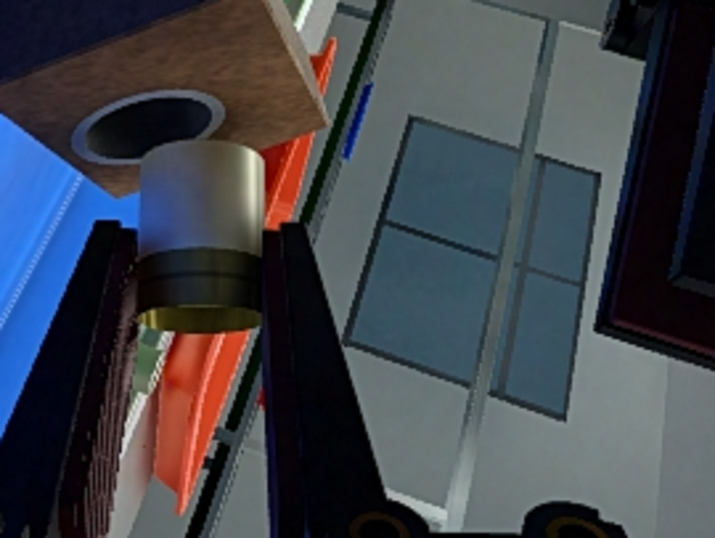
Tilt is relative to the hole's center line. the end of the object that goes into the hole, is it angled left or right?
right
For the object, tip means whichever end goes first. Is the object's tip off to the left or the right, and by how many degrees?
The right, 13°
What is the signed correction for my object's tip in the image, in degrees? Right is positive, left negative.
-13°
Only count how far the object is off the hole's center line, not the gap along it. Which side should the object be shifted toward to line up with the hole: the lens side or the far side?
the lens side
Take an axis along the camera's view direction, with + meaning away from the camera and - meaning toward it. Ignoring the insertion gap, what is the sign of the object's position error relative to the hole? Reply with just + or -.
+
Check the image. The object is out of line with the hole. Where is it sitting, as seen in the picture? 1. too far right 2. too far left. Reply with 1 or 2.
1
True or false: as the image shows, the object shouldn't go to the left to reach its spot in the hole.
False
